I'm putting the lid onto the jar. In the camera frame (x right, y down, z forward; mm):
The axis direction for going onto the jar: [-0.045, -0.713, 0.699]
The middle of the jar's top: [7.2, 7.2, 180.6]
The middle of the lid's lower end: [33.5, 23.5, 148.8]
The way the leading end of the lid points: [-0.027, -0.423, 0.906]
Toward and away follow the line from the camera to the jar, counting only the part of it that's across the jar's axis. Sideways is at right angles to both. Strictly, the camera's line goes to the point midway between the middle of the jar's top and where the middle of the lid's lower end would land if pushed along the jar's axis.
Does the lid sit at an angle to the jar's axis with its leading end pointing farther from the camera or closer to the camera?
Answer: farther
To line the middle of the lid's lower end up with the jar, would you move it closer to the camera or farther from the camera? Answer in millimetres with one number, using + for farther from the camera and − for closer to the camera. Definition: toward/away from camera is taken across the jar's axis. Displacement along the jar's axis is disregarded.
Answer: 6.4
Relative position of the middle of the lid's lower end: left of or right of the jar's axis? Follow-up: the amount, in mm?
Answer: right, 26.5 mm
